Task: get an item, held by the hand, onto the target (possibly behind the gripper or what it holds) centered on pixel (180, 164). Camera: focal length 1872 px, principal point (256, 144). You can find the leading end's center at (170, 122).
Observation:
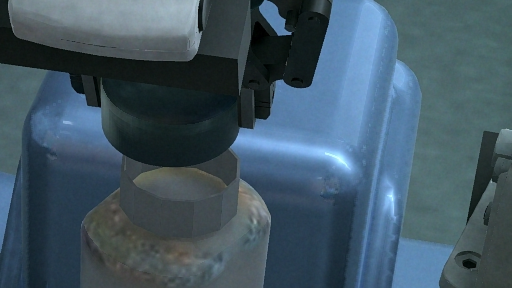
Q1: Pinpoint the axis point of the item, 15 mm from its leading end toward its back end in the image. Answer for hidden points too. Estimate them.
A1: (171, 95)

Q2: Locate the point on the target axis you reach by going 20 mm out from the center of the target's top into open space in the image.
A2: (183, 128)

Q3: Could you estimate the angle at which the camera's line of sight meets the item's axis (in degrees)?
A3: 50.1°

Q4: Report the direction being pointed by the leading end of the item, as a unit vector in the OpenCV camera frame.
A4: [-0.05, 0.76, 0.65]

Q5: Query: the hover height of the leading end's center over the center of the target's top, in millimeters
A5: 30.0 mm

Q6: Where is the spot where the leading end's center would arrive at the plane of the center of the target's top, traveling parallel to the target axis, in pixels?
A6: (167, 176)

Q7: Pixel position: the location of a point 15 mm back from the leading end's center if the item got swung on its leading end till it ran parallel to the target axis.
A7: (172, 94)

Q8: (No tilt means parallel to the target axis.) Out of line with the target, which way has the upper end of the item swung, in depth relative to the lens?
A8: Toward the lens

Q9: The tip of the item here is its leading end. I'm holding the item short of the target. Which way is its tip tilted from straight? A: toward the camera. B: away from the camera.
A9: B

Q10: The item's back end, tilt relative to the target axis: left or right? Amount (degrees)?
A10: left, 1.1°

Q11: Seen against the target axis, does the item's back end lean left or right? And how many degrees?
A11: left, 1.1°

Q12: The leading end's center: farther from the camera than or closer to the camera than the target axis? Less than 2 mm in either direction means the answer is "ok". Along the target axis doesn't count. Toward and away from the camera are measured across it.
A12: closer

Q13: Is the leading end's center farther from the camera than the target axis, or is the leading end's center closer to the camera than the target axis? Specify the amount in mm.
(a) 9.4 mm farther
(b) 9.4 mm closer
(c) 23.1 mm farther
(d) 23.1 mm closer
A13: b

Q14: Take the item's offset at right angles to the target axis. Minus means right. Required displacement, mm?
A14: -5.6 mm
